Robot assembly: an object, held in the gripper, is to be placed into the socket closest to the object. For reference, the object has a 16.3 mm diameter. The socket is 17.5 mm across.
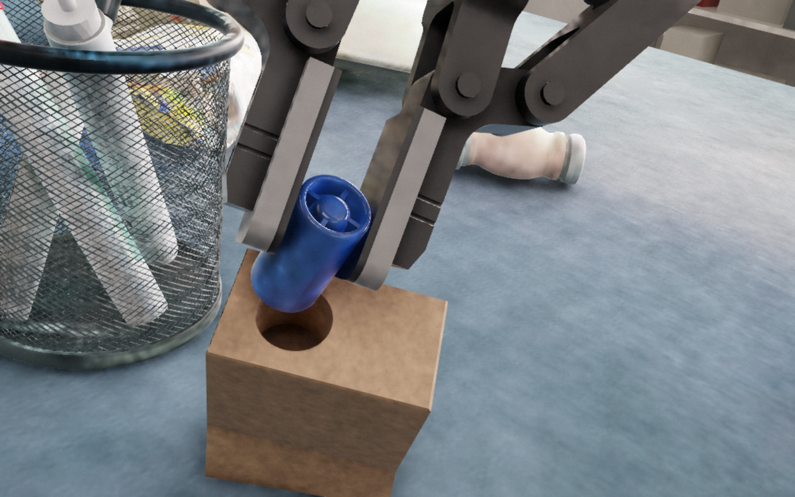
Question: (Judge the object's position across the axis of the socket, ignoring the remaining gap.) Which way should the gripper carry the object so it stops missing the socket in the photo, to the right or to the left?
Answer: It should carry it to the right.

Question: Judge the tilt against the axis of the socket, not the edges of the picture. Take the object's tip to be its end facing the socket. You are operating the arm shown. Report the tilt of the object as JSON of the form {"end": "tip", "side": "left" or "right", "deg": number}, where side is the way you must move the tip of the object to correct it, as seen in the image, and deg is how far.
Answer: {"end": "tip", "side": "right", "deg": 15}

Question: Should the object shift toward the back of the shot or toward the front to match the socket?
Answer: Toward the front
